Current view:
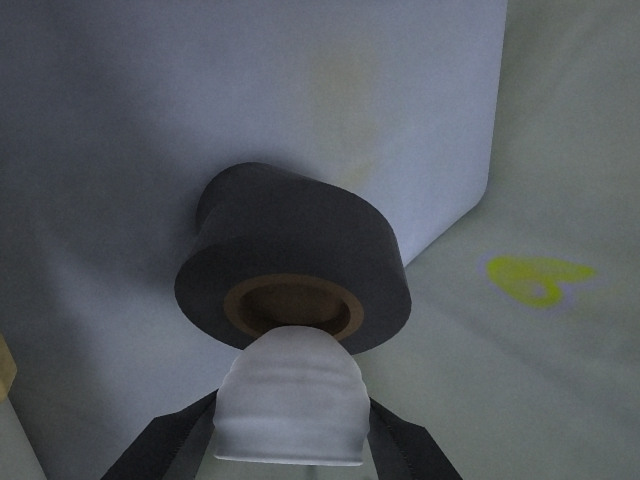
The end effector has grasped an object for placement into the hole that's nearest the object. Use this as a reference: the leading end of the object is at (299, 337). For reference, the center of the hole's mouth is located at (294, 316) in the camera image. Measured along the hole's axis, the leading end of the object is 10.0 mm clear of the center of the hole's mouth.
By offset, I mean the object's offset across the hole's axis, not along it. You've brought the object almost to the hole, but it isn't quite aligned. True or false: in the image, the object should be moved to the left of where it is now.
True
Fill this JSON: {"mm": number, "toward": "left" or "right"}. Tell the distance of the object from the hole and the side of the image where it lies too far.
{"mm": 3.8, "toward": "right"}
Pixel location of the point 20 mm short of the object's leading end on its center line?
(295, 384)
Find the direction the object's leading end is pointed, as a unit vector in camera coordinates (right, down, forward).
[0.04, -0.78, 0.63]
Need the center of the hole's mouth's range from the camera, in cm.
13.7 cm
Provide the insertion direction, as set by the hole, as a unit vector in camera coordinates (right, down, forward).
[0.03, -0.70, 0.71]
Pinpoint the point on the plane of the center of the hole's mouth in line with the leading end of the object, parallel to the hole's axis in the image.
(301, 317)
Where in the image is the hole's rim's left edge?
(237, 311)
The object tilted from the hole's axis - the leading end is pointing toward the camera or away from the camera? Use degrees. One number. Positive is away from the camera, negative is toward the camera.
-6
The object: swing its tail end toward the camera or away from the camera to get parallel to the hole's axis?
toward
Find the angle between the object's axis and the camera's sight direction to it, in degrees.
71°
